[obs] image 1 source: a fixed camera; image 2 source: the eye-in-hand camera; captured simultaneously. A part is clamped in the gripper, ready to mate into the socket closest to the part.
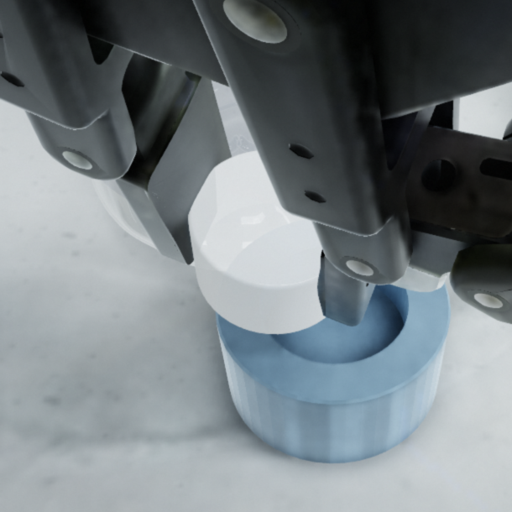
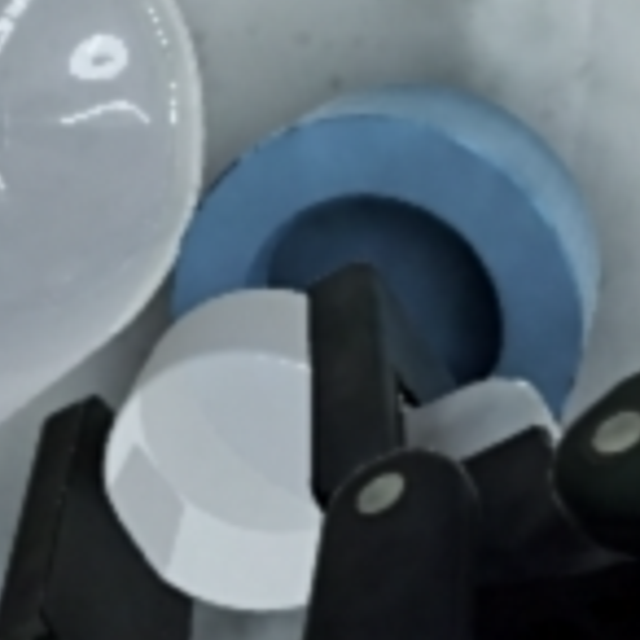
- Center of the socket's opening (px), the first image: (334, 301)
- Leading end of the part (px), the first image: (273, 266)
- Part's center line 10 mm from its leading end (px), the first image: (274, 238)
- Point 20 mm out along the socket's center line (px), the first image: (334, 236)
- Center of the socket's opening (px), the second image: (369, 326)
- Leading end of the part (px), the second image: (271, 415)
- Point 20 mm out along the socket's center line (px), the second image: (324, 385)
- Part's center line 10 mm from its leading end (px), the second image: (259, 454)
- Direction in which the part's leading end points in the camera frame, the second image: [0.16, -0.20, 0.97]
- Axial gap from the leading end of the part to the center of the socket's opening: 9 mm
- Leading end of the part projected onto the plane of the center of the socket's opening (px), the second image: (294, 387)
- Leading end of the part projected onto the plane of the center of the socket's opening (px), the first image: (276, 295)
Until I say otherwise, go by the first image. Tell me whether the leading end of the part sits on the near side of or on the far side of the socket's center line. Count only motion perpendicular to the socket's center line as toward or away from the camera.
Far side
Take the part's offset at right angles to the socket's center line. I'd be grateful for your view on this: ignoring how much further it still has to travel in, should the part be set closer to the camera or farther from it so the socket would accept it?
closer
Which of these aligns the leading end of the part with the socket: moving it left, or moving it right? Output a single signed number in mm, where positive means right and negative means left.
12
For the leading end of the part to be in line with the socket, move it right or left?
Right
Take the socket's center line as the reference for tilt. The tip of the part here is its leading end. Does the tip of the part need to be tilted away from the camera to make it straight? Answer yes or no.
no
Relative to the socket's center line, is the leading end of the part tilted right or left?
Left
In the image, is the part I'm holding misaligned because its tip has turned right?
No
